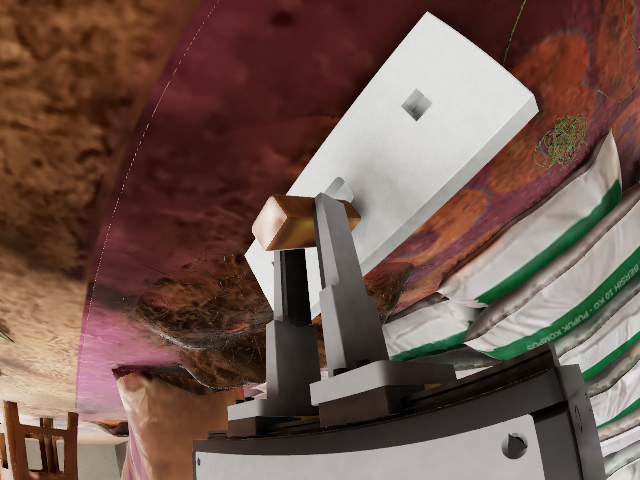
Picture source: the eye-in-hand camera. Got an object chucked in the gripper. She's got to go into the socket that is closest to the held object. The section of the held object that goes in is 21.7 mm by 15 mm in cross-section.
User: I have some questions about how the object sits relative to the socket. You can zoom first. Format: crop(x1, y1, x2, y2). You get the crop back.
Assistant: crop(240, 150, 420, 330)
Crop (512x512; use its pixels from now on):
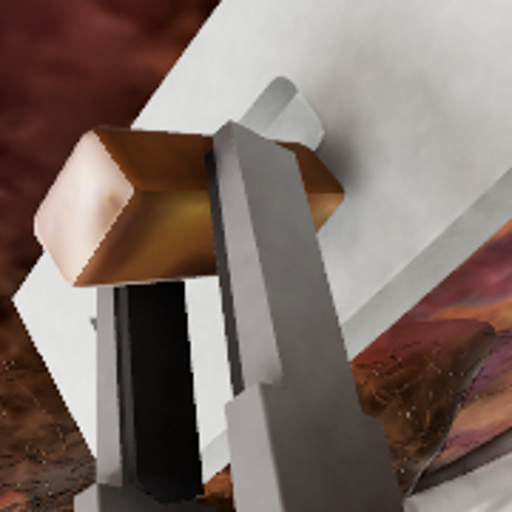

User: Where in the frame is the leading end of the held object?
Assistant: (299,207)

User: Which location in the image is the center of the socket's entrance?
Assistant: (270,141)

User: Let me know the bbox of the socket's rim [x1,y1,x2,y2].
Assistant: [216, 67, 329, 212]

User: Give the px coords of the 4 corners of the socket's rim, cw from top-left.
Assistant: (281,67), (329,132), (258,212), (216,148)

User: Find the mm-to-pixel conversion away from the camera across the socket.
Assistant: 4.0

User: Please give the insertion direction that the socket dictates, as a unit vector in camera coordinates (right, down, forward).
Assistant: [0.68, -0.11, 0.73]

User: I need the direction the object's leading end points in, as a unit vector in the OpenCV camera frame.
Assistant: [0.65, -0.05, 0.76]

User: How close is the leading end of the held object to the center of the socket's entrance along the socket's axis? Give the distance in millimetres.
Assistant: 2 mm

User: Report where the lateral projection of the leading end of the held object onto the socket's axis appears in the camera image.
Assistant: (261,141)

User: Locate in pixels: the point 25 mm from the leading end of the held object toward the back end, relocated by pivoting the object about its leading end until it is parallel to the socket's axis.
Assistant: (205,217)

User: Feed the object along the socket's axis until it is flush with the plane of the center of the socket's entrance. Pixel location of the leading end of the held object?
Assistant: (307,206)

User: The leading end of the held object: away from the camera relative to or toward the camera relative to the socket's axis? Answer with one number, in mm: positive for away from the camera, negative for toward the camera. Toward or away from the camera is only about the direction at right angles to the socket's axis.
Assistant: -8

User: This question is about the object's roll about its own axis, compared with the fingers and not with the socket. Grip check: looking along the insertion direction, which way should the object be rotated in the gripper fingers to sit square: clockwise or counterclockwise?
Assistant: Clockwise

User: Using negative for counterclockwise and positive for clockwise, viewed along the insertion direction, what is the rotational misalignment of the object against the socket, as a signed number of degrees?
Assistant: -6°

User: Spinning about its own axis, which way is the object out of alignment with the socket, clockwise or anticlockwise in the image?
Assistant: It's out anticlockwise.

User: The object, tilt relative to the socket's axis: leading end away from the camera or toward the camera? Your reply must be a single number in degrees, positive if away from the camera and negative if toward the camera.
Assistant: 2

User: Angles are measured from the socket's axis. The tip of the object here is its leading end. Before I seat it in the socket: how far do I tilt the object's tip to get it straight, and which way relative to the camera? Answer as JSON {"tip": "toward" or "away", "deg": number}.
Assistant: {"tip": "toward", "deg": 2}

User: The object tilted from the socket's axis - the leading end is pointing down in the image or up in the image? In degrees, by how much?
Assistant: 4° down

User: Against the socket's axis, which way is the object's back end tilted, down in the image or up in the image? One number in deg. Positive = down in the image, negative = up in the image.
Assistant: -4
